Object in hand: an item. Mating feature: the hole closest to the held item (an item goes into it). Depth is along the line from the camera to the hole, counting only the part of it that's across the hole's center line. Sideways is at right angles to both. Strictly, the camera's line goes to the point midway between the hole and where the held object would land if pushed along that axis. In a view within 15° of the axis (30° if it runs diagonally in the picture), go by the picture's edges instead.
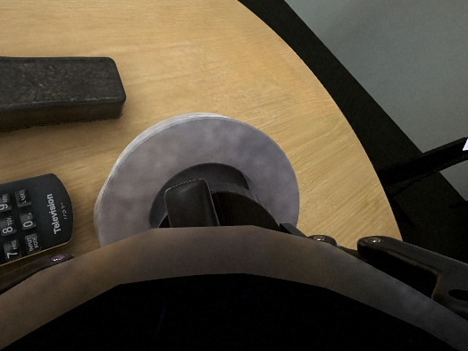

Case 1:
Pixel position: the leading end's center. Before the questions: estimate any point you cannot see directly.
[218, 240]

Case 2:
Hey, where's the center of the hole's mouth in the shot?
[208, 219]

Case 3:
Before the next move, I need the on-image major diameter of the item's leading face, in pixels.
120

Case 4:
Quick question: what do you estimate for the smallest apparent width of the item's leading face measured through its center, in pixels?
116

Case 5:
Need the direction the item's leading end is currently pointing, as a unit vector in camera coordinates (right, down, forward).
[0.00, -0.07, 1.00]

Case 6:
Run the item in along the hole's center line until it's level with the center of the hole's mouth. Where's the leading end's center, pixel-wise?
[214, 232]

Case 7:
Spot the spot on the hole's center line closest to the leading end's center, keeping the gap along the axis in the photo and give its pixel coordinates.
[212, 227]

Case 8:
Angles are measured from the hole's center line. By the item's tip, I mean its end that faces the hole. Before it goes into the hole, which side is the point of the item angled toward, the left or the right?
It's angled toward the right.

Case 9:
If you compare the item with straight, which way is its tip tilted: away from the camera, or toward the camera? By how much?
Away from the camera, 13 degrees

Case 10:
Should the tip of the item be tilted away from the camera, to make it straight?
No

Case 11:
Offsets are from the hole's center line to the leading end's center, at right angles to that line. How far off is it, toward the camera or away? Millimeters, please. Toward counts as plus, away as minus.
-9.5 mm
